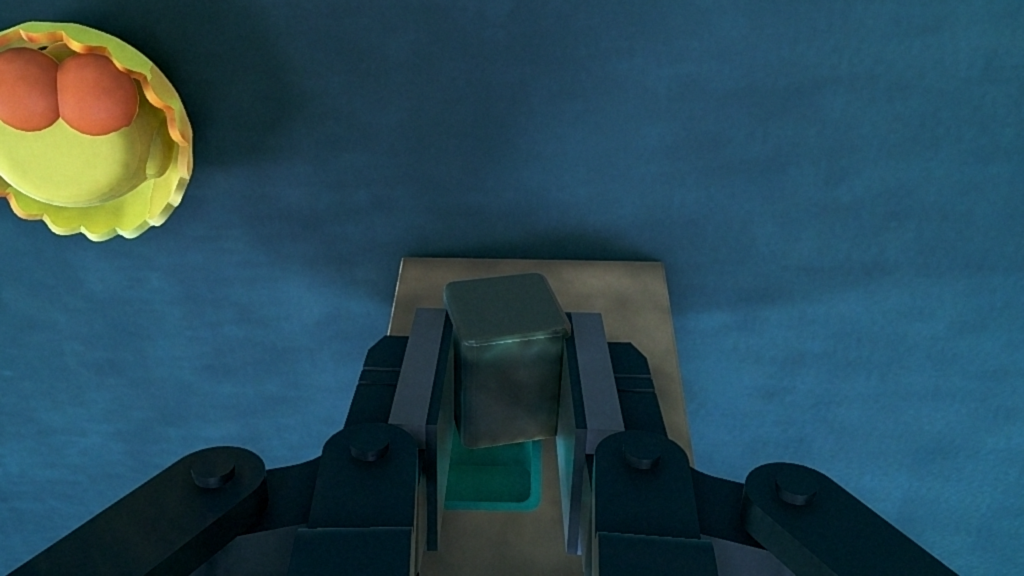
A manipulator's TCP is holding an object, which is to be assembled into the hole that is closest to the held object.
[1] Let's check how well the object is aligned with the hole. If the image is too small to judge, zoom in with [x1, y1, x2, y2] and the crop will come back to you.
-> [400, 236, 740, 576]
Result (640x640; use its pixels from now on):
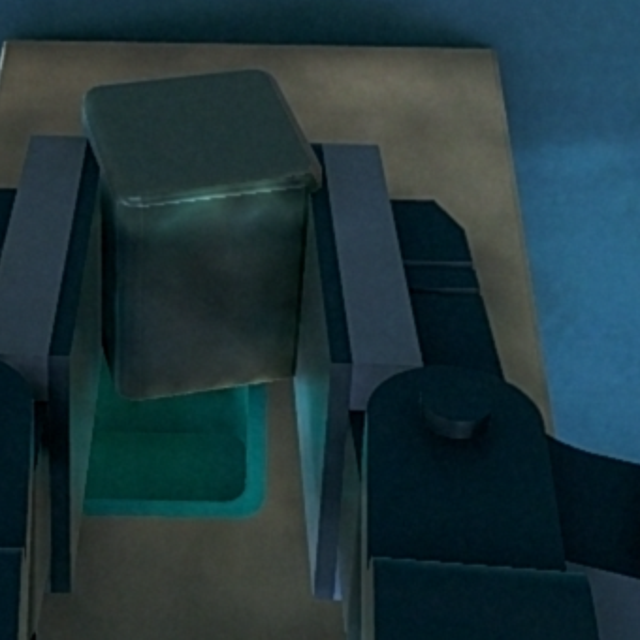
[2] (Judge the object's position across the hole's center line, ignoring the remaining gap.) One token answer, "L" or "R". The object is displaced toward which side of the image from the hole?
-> R
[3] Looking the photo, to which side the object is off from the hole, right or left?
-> Right
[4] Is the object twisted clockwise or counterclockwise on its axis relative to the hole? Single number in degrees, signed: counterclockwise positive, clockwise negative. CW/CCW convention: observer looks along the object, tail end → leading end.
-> 15.4
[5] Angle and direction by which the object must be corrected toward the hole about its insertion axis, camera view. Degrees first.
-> 15.4° clockwise
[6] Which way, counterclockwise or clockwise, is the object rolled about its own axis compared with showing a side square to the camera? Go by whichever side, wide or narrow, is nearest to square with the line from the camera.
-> Counterclockwise
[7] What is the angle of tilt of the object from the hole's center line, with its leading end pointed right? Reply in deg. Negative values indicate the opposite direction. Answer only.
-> -1.8
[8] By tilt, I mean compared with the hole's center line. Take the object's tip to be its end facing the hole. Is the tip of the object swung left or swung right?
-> It's swung left.
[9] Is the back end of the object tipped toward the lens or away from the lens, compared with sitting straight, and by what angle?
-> Away from the lens, 7.2°
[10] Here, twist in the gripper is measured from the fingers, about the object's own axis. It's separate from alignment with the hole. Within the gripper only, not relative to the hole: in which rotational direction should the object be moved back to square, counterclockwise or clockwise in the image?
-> Clockwise
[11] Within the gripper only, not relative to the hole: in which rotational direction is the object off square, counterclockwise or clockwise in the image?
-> Counterclockwise
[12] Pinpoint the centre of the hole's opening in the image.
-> (150, 420)
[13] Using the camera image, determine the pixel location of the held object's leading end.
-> (193, 329)
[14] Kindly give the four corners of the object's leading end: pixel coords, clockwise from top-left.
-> (80, 282), (260, 259), (312, 379), (117, 408)
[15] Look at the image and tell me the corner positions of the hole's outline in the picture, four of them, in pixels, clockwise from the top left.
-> (62, 345), (248, 349), (246, 502), (43, 497)
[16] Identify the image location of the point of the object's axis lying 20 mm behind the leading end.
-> (198, 154)
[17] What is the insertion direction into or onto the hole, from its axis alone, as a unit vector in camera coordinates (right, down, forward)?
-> [0.00, 0.76, 0.65]
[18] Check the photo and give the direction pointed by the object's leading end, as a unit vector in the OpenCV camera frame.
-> [-0.03, 0.84, 0.54]
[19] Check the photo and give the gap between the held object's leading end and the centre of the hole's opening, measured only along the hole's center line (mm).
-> 13.0 mm
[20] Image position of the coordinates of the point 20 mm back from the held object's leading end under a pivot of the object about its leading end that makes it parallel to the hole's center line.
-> (191, 172)
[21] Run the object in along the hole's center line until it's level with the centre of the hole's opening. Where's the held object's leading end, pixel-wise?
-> (193, 419)
